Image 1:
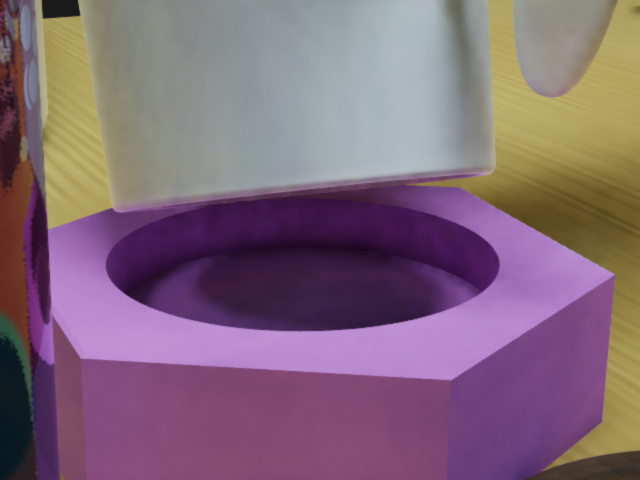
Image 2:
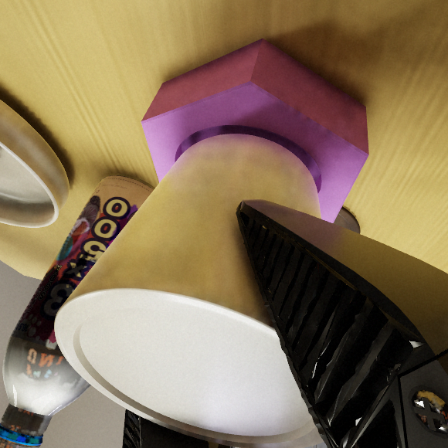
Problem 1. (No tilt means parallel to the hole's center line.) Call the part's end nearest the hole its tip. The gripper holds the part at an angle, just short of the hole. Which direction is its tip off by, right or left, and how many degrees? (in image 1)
Right, 5.9 degrees
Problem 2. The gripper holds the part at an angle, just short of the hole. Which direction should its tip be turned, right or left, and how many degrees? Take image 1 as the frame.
Left, 5.9 degrees
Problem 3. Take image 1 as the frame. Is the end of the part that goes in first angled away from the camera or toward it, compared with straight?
toward
